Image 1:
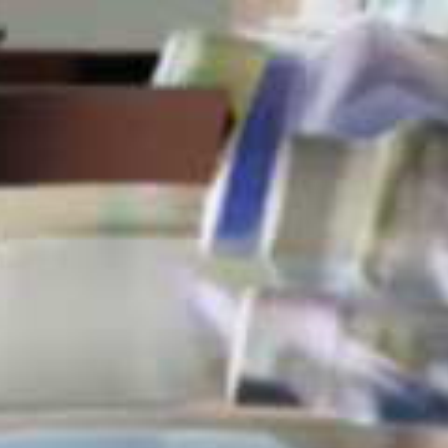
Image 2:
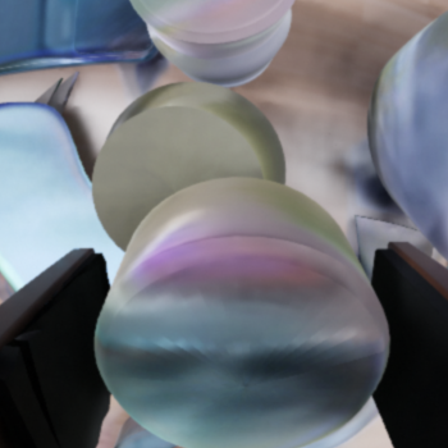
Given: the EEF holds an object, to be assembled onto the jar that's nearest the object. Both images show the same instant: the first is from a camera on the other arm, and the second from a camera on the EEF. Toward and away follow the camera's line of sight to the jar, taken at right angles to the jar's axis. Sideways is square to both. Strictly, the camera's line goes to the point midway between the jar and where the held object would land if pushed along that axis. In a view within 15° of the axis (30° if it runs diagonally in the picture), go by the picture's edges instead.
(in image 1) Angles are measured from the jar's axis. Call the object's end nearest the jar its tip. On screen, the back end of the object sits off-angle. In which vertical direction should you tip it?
Down
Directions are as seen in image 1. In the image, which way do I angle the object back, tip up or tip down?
Tip up
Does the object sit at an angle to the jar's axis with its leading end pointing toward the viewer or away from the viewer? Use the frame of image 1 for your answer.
away
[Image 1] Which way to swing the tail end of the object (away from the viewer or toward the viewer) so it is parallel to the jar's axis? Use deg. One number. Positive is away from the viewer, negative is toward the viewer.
+2.3
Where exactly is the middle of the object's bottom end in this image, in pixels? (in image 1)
(234,120)
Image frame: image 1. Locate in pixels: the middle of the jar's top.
(275,194)
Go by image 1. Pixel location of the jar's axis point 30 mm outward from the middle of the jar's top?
(157,190)
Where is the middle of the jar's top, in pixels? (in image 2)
(175,192)
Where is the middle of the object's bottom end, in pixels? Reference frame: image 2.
(240,297)
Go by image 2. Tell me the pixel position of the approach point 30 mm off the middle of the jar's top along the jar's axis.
(143,229)
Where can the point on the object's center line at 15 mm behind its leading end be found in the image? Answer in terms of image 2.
(241,350)
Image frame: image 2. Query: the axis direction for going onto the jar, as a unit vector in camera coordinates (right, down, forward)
[0.04, -0.37, 0.93]
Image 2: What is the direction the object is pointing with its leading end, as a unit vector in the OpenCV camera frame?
[0.03, -0.53, 0.85]
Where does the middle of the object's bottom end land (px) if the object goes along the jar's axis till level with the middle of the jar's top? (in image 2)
(239,271)
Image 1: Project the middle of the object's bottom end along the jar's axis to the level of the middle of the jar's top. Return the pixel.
(286,123)
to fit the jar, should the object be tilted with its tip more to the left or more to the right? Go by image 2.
right
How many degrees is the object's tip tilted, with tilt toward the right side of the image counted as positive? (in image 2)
-2.5°
